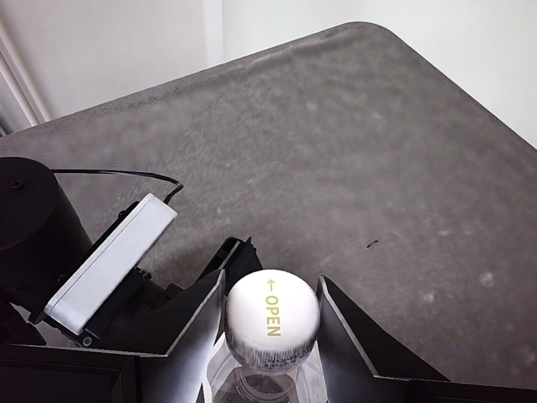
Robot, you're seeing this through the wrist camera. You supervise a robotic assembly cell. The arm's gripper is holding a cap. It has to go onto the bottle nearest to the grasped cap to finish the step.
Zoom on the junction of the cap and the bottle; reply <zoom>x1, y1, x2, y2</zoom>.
<zoom>180, 203, 380, 403</zoom>
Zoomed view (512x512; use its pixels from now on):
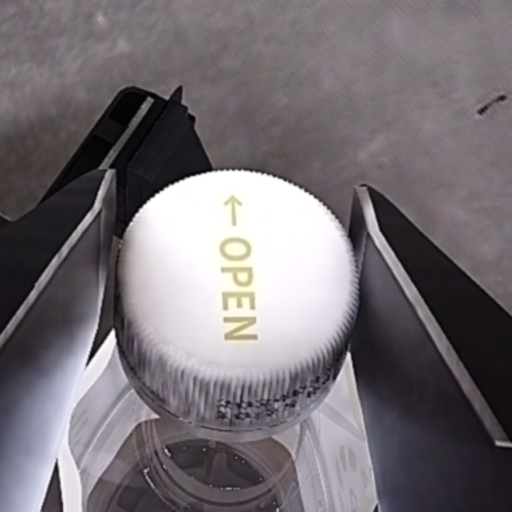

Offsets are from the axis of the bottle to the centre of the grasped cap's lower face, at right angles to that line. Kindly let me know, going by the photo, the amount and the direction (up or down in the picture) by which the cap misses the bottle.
Up, 2.2 mm

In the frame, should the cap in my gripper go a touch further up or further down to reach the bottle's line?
down

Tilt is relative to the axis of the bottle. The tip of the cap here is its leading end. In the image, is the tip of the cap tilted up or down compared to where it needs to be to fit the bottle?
down

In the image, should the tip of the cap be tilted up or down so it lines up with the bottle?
up

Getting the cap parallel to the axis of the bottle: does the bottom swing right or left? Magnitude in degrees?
right, 1°
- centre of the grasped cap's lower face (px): [230, 329]
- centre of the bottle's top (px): [231, 402]
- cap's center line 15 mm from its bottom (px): [239, 264]
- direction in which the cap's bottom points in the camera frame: [-0.07, 0.74, 0.67]

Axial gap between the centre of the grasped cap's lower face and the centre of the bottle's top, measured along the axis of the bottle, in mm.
Hard to tell from nearly end-on: probably 24 to 42 mm. A look from the side would help.
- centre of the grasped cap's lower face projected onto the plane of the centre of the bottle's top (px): [219, 387]
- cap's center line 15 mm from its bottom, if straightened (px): [237, 292]
